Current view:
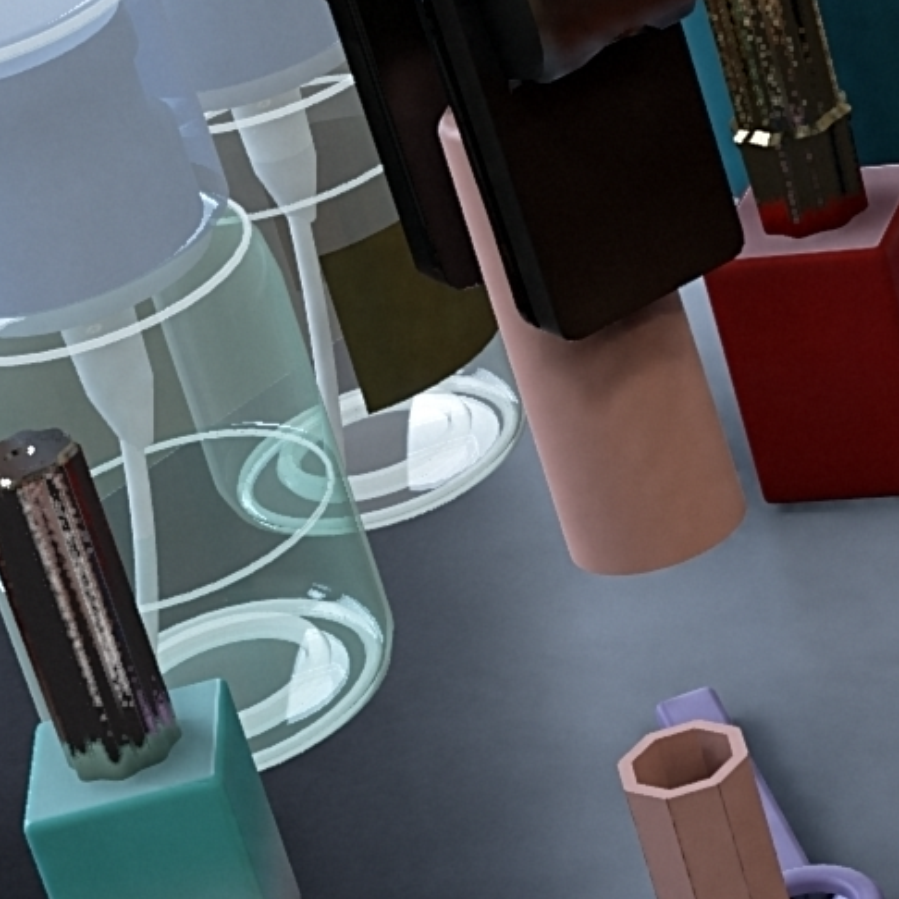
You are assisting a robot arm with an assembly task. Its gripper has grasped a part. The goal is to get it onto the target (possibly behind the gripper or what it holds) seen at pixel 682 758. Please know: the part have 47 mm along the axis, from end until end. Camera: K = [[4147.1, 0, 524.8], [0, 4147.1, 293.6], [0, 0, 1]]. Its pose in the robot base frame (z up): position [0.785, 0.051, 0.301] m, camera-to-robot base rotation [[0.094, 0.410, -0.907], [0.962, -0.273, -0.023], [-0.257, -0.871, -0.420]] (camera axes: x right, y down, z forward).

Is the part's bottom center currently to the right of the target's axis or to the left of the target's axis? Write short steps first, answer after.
Bottom at (658,528), target at (682,758)
Gap along the axis ≈ 25.1 mm
Pushed straight on, it lands at (719,739)
Its miss has a component of 40.6 px to the right
Scale that way ≈ 9.96 px/mm
Offset = 40.6 / 9.96 = 4.1 mm
Final answer: Right
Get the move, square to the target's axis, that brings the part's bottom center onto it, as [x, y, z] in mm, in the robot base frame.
[1.5, -4.1, 0.0]
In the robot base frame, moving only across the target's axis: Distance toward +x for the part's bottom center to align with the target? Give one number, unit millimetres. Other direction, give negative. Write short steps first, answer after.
Move to the right ≈ -4.1 mm, along [-0.01, 1.00, 0.00]
Move further from the camera ≈ -1.5 mm, along [-1.00, -0.01, 0.00]
x: -4.1 × -0.01 + -1.5 × -1.0 = 1.5 mm
Final answer: +1.5
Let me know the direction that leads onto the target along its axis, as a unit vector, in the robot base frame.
[0.00, 0.00, -1.00]
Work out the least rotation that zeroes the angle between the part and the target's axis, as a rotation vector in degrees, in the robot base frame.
[-1, 3, 0]
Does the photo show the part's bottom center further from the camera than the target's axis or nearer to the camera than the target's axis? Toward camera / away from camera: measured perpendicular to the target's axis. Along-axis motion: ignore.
Further
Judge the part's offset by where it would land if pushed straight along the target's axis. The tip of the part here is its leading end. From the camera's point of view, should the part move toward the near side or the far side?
Toward the near side.
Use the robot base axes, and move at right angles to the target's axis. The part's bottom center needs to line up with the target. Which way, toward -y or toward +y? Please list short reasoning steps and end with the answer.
Move to the right ≈ -4.1 mm, along [-0.01, 1.00, 0.00]
Move further from the camera ≈ -1.5 mm, along [-1.00, -0.01, 0.00]
y: -4.1 × 1.0 + -1.5 × -0.01 = -4.1 mm
Final answer: -y
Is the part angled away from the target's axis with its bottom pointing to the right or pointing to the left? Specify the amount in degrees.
Right, 1 degree
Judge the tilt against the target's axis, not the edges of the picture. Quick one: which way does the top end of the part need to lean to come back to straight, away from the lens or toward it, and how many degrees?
Toward the lens, 3°
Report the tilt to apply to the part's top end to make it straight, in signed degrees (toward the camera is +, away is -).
+3°
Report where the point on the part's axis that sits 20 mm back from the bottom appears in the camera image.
(601,348)
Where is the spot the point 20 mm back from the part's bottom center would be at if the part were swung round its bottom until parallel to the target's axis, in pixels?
(607,352)
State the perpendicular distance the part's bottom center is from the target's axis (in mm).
4.3 mm
